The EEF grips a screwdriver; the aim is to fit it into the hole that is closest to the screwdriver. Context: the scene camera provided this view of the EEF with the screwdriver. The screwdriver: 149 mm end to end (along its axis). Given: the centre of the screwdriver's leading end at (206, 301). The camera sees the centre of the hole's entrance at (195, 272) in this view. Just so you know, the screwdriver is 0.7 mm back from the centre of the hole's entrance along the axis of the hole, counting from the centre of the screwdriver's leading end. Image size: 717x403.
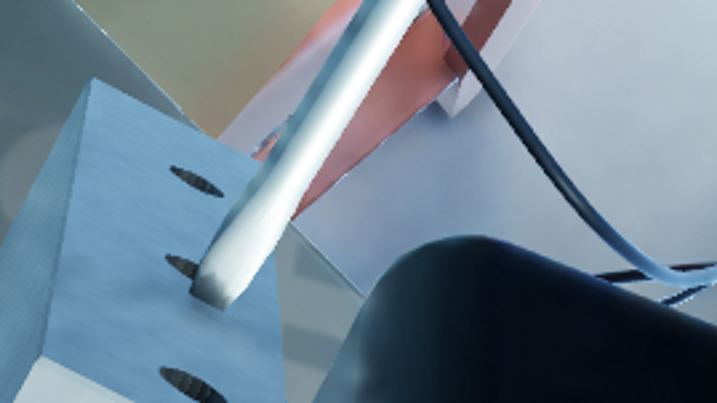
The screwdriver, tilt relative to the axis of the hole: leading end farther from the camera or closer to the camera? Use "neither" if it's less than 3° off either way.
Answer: Farther
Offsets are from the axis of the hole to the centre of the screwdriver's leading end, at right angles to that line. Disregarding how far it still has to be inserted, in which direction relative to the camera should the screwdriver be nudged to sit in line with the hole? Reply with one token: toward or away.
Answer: away
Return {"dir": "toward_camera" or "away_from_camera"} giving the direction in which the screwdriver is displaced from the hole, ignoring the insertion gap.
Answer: {"dir": "toward_camera"}
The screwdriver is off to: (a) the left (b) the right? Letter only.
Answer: b
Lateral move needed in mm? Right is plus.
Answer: -2.0 mm
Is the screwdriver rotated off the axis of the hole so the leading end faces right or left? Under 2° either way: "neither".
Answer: Left
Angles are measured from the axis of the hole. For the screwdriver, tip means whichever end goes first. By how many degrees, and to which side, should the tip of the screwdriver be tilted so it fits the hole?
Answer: 2.8° to the right
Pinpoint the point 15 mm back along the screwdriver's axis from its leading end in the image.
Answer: (294, 159)
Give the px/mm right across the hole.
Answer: 11.5
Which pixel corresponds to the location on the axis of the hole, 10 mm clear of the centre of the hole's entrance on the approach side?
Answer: (249, 173)
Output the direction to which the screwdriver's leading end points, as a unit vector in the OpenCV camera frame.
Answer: [-0.47, 0.78, 0.41]
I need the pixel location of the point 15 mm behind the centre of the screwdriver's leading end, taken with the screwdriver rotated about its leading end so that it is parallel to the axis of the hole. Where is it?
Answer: (290, 147)
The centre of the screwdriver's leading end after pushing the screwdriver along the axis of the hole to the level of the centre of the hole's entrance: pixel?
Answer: (202, 308)
